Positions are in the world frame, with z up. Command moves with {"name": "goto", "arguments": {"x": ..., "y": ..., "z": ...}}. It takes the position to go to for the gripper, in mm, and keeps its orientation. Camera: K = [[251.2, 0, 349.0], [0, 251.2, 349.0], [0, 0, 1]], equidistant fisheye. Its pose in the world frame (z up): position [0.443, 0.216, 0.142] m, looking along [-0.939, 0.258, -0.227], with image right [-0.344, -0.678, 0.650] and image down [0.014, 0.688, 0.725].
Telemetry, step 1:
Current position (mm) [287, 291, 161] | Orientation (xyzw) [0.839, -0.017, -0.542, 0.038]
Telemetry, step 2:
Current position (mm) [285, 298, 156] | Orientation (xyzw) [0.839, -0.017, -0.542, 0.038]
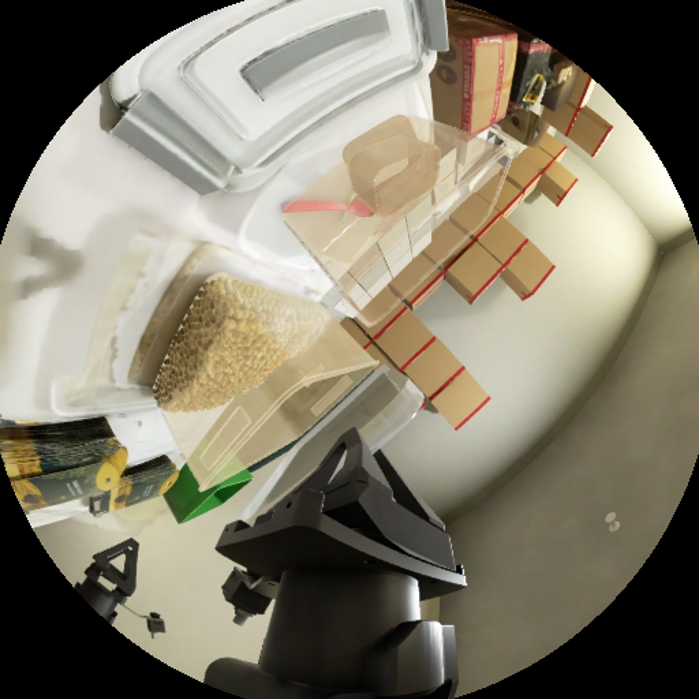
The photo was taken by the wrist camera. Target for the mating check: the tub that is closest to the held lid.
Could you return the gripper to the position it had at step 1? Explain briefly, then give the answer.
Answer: Now at [285, 298, 156]
Move by [2, -7, 5]
x: 285 + 2 = 287
y: 298 - 7 = 291
z: 156 + 5 = 161
So: {"name": "goto", "arguments": {"x": 287, "y": 291, "z": 161}}
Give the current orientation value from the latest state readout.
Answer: [0.839, -0.017, -0.542, 0.038]
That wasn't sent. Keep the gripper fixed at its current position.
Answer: {"name": "goto", "arguments": {"x": 285, "y": 298, "z": 156}}
